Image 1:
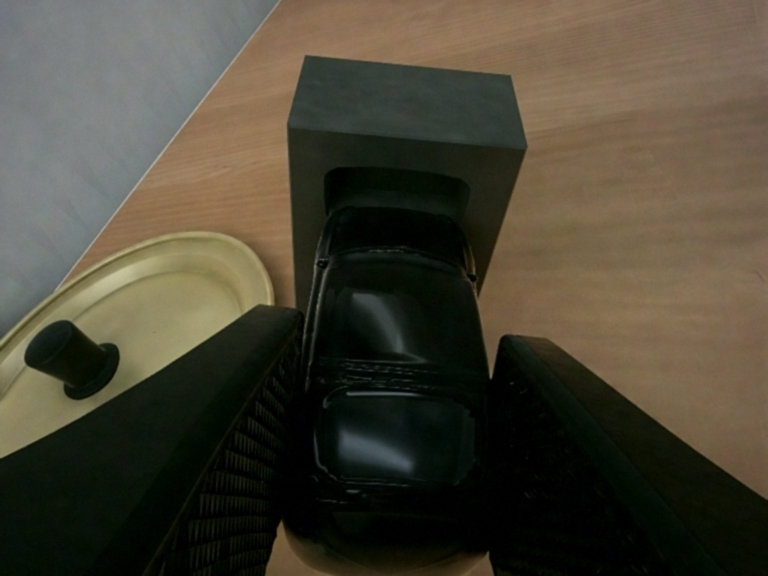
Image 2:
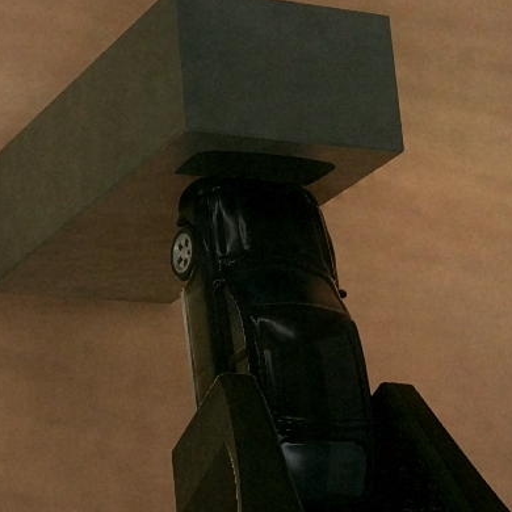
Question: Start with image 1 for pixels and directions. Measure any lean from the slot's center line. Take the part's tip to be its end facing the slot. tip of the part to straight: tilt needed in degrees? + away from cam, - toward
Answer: -5°
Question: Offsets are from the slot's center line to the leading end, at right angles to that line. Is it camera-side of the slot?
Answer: No.
